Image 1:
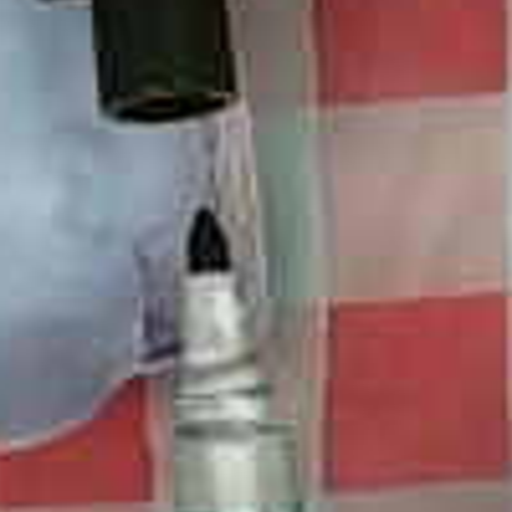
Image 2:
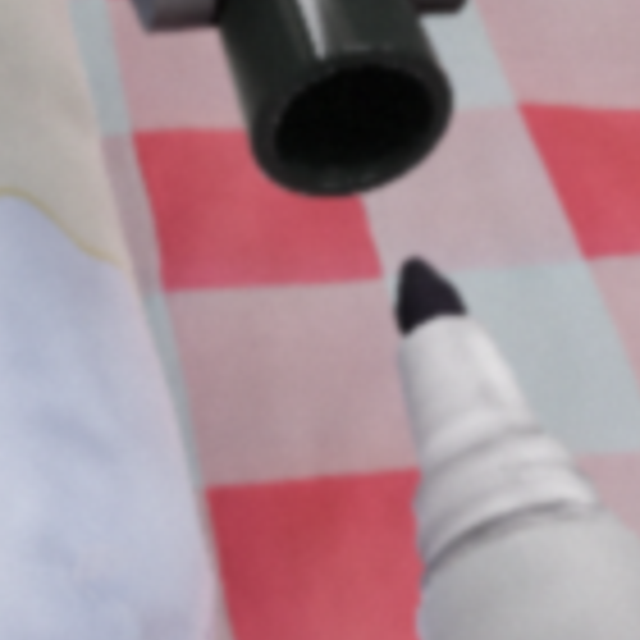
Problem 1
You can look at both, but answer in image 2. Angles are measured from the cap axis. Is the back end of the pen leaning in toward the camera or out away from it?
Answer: away
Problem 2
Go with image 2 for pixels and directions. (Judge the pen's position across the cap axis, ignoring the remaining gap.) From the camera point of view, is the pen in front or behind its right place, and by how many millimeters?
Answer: Behind, 4.3 mm
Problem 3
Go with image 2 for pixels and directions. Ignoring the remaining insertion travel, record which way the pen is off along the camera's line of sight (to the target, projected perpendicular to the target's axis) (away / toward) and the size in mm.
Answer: Away, 4.3 mm
